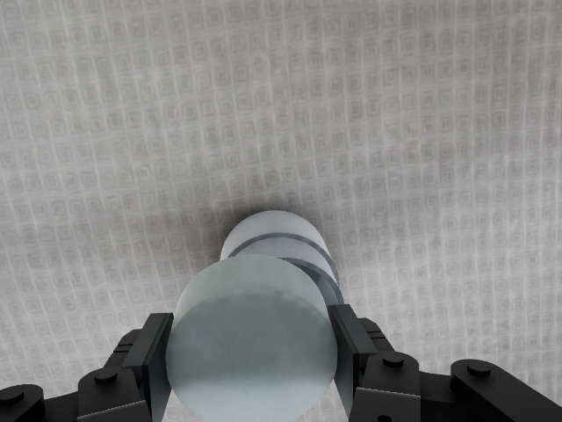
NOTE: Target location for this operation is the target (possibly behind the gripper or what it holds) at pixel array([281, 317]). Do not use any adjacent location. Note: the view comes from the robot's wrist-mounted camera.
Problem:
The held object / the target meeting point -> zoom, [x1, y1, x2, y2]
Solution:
[120, 132, 410, 422]
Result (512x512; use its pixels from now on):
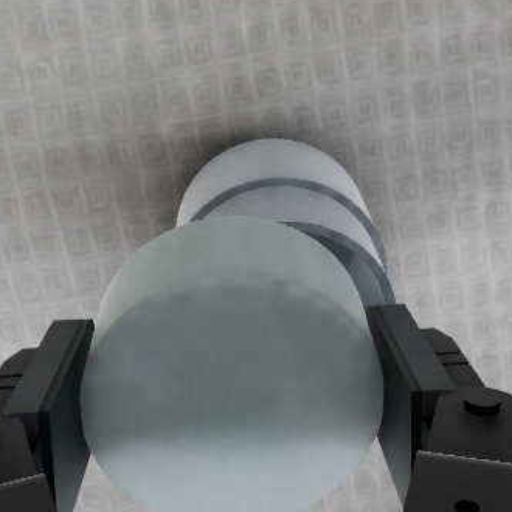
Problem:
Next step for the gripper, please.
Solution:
Swing the held object's rear end 4.9° toward the viewer, pivoting on its leading end. Move the held object 10.5 mm to the right and 0.8 mm away from the viewer. Then guide it straight on.
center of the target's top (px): (285, 327)
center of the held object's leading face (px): (232, 335)
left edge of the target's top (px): (170, 337)
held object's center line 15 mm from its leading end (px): (233, 384)
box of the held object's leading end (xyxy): [97, 216, 364, 441]
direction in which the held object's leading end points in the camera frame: [-0.07, -0.35, 0.93]
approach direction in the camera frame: [-0.07, -0.27, 0.96]
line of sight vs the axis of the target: 29.2°
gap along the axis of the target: 2.9 mm
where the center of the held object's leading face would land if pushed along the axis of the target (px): (232, 328)
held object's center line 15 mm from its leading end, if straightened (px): (232, 378)
